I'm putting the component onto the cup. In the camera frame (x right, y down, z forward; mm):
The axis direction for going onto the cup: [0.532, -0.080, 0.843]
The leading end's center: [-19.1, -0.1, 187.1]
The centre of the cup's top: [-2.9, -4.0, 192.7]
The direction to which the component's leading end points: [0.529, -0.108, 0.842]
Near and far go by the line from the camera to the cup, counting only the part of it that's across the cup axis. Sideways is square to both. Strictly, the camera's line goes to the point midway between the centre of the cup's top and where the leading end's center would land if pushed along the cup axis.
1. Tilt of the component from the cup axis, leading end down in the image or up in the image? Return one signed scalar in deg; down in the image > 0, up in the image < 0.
-2
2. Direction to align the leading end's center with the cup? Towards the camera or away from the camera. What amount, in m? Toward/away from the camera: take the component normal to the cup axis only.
Towards, 0.011 m
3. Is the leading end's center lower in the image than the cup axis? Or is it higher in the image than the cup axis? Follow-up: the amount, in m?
Lower, 0.002 m
